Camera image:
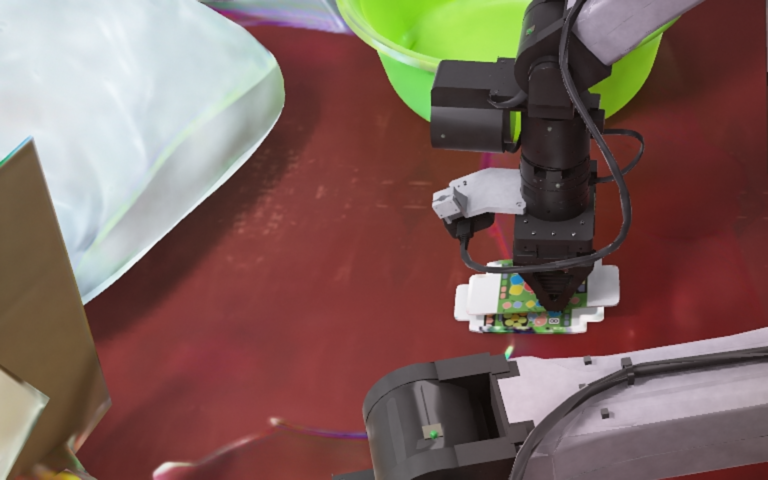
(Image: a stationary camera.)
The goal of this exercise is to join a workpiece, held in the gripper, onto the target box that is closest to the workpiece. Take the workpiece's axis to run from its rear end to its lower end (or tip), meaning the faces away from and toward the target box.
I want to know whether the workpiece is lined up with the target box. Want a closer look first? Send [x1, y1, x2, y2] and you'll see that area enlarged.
[370, 110, 720, 460]
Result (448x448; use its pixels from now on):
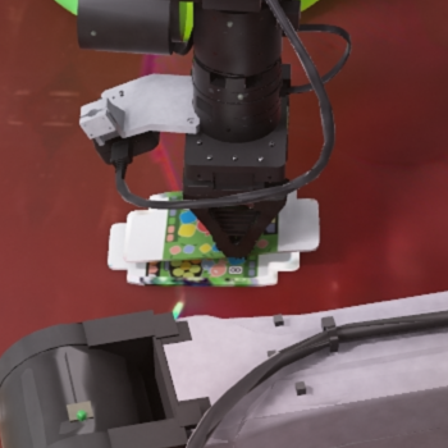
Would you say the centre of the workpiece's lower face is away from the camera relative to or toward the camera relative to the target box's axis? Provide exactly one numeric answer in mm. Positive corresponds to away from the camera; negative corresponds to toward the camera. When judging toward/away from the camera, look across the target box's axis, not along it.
6.6
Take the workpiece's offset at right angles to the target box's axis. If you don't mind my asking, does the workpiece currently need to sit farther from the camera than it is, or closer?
closer
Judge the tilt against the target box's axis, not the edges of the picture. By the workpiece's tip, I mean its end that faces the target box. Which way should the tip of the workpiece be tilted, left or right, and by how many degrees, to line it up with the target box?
Left, 6 degrees
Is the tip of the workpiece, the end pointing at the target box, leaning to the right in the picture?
Yes
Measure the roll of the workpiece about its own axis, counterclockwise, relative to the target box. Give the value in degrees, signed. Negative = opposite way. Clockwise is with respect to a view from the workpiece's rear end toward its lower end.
1
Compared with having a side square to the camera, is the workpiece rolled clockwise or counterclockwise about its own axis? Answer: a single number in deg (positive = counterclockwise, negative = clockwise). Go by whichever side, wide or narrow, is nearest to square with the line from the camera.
-9
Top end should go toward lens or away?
away
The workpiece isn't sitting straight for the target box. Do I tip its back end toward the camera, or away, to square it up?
Away
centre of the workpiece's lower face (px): (221, 223)
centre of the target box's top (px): (203, 252)
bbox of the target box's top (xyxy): [108, 221, 300, 284]
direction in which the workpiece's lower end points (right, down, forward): [0.20, 0.66, 0.72]
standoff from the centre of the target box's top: 20.8 mm
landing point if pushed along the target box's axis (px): (222, 245)
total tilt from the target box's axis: 8 deg
